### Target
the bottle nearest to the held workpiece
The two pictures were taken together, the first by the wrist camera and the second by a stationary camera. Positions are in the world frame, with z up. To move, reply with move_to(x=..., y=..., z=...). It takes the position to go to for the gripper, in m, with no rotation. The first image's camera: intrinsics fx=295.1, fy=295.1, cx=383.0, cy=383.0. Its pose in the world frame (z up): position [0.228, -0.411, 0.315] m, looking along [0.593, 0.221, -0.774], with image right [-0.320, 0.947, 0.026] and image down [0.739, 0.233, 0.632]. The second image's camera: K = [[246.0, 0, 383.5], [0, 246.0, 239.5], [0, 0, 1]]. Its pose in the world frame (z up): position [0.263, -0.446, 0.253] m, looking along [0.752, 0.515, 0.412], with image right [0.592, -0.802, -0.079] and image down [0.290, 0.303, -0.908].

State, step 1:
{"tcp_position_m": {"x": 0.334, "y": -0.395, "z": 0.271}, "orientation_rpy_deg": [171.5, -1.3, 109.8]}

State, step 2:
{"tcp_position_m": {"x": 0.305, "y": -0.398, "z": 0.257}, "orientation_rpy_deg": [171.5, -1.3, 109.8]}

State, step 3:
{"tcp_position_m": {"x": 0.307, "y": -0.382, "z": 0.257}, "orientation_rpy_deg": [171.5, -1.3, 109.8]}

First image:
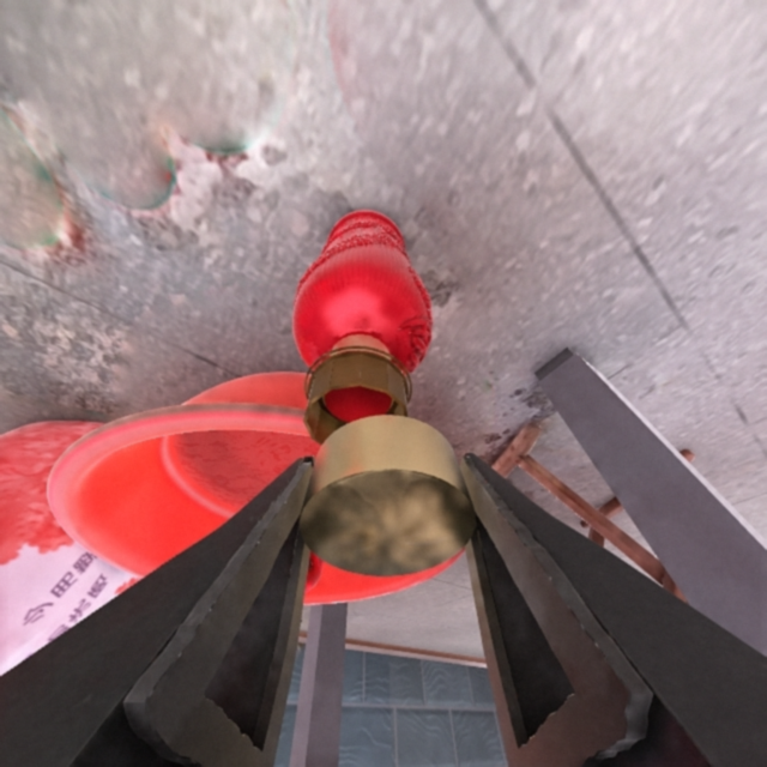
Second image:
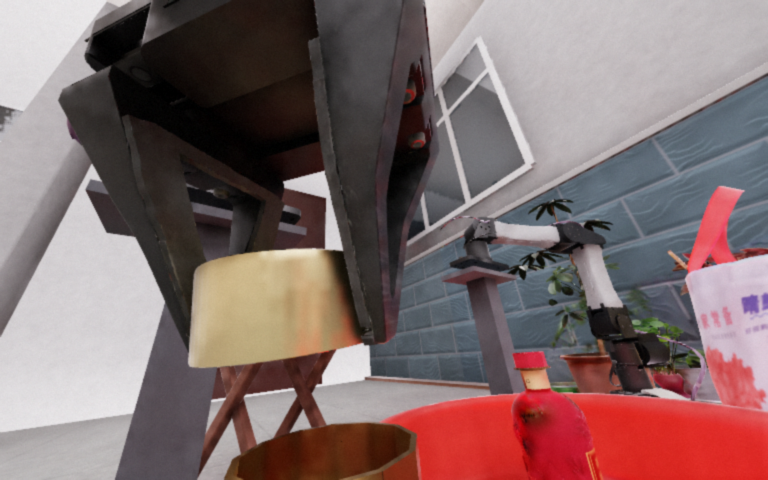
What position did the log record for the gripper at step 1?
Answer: {"x": 0.334, "y": -0.395, "z": 0.271}
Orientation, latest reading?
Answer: [171.5, -1.3, 109.8]
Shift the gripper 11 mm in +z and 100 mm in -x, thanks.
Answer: move_to(x=0.207, y=-0.382, z=0.268)
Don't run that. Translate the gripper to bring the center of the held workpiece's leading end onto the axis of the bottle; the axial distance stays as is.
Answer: move_to(x=0.311, y=-0.392, z=0.257)
